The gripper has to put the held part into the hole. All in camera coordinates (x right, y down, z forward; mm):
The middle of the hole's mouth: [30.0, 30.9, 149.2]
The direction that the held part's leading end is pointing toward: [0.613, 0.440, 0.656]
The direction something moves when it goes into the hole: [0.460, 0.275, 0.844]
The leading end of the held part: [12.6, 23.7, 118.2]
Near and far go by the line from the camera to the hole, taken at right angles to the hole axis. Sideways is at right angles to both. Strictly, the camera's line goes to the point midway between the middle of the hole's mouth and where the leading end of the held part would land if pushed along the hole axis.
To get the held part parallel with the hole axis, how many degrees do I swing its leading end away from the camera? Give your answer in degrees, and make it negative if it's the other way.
15
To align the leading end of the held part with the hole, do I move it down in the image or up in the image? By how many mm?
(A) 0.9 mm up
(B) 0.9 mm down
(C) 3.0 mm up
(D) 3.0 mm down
C
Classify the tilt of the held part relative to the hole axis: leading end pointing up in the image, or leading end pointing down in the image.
Down
